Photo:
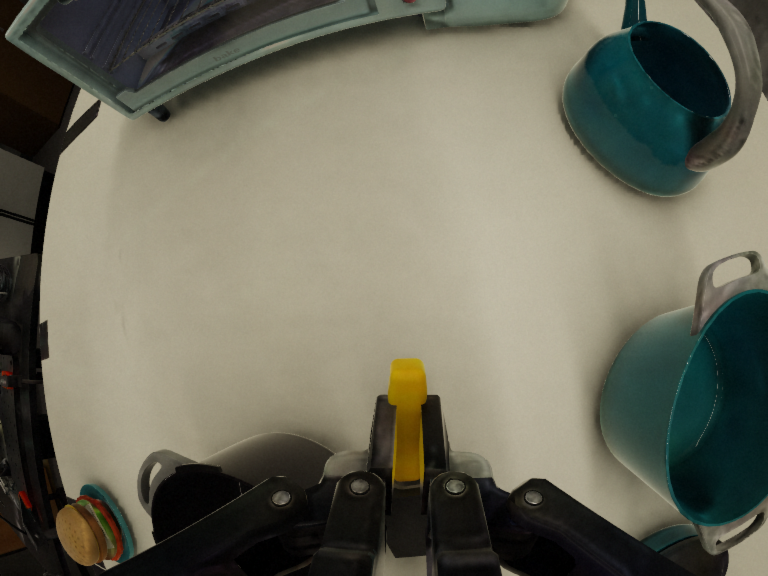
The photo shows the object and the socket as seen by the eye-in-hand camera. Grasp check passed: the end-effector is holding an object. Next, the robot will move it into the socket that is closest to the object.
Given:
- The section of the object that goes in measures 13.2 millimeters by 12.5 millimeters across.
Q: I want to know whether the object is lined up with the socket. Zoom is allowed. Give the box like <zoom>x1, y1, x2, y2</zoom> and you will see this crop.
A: <zoom>290, 350, 460, 520</zoom>
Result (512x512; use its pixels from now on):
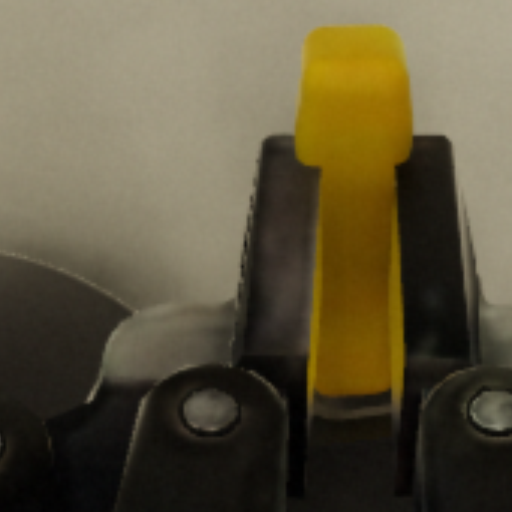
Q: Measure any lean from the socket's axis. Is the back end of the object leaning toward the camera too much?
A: Yes
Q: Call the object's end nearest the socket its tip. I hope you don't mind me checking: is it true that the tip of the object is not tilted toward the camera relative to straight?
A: Yes
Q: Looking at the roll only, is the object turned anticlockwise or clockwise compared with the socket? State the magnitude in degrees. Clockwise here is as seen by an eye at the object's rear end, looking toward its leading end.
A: 3.8 degrees anticlockwise
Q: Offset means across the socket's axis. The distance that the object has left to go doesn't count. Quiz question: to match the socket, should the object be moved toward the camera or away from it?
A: Away from it
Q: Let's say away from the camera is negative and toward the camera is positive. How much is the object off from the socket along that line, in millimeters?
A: +1.2 mm
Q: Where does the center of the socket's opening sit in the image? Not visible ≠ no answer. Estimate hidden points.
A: (371,368)
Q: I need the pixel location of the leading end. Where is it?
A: (350,373)
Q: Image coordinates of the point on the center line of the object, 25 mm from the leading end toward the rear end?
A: (352,242)
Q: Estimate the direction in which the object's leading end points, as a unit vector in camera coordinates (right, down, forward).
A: [0.03, 0.95, 0.32]
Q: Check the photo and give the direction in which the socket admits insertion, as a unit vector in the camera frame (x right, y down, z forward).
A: [0.28, 0.93, 0.24]
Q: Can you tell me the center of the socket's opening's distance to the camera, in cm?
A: 15.0 cm
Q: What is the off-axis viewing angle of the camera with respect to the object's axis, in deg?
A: 40.4
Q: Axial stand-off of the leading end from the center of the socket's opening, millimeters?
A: 1.6 mm
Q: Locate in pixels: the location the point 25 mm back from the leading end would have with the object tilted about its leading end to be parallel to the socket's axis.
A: (301,240)
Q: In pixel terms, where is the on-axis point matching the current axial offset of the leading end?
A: (368,361)
